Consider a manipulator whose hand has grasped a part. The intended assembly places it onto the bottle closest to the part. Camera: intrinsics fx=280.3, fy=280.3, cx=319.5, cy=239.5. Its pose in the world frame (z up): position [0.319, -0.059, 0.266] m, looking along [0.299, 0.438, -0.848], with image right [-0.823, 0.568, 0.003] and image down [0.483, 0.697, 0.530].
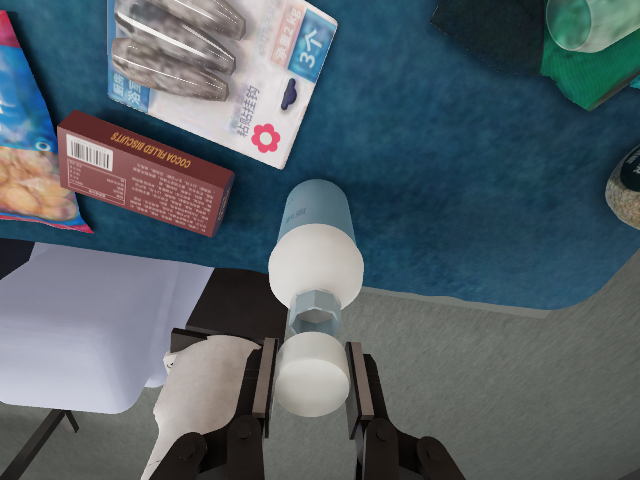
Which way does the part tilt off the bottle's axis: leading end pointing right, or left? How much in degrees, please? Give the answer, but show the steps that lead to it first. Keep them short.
Leading end at (311, 361)
10 mm back along its center line: (311, 376)
If it were straight, that would be at (311, 379)
The difference has a component of 0.6 px right
At about 2.07 px/mm, that's 0.6 / 2.07 = 0.3 mm
Its tail end leans asin(0.3 / 10) = 2° that way, so its leading end points left
=> left, 2°
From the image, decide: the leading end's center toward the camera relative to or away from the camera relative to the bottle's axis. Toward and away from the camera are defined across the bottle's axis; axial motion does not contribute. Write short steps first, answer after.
Leading end at (311, 361), bottle at (315, 325)
Gap along the axis ≈ 20.9 mm
Pushed straight on, it lands at (312, 328)
Its miss has a component of 2.9 px away from the camera
Scale that way ≈ 1.19 px/mm
Offset = 2.9 / 1.19 = 2.4 mm
=> away
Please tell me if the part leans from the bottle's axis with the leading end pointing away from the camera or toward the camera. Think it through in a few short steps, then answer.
If it were straight, the part would be seen about 55° from end-on
It's seen about 42° from end-on
Its tail end leans 55 - 42 = 13° toward the camera, so its leading end points away from the camera
=> away
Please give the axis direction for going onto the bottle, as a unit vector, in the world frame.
[0.00, 0.00, -1.00]
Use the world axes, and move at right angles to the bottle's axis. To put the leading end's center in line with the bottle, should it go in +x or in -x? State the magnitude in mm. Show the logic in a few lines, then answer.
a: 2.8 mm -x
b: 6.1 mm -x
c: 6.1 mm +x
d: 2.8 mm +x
Move right ≈ 1.7 mm, along [-0.81, 0.59, 0.00]
Move away from the camera ≈ -2.4 mm, along [0.59, 0.81, 0.00]
x: 1.7 × -0.81 + -2.4 × 0.59 = -2.8 mm
=> a
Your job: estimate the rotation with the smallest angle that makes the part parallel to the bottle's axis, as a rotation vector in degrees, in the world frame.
[-10, 9, 0]
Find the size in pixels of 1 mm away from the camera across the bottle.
1.2
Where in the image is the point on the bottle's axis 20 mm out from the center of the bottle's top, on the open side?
(315, 356)
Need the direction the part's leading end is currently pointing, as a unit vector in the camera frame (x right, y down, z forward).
[-0.04, -0.32, 0.95]
